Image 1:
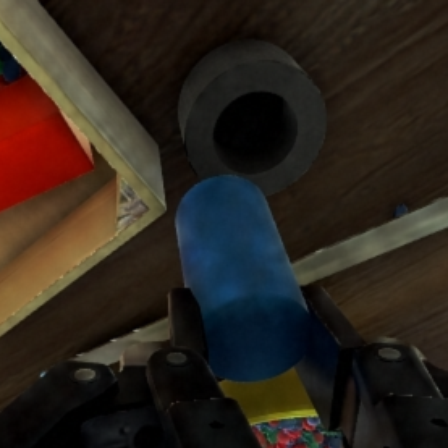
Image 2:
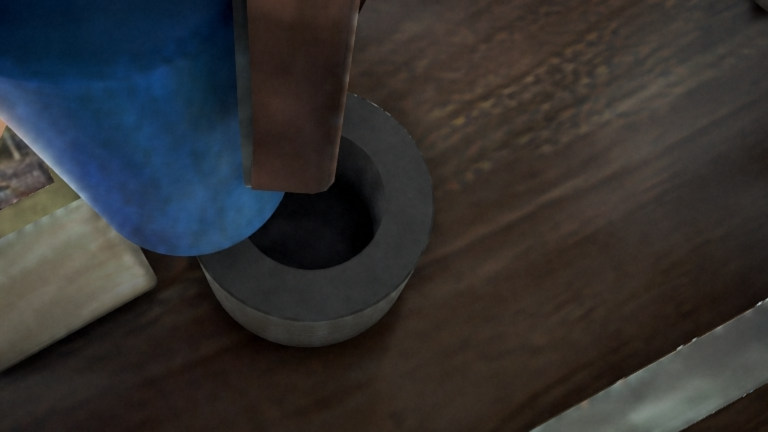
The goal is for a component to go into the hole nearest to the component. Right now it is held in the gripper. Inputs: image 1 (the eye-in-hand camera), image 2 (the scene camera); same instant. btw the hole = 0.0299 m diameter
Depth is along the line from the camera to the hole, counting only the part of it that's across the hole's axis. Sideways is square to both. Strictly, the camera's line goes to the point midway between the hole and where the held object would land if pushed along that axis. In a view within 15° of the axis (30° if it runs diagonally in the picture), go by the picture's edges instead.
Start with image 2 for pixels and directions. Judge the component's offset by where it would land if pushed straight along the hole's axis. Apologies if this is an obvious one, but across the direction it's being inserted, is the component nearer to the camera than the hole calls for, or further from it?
nearer
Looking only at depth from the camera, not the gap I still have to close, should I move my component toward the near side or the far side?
Toward the far side.
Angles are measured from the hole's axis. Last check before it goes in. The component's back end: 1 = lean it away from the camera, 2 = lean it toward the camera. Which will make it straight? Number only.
1
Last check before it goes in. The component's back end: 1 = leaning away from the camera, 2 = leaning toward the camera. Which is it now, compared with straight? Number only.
2
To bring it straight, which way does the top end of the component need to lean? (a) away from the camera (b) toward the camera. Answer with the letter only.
a
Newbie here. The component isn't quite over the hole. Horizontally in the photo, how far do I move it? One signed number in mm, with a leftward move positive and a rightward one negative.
-19.0 mm
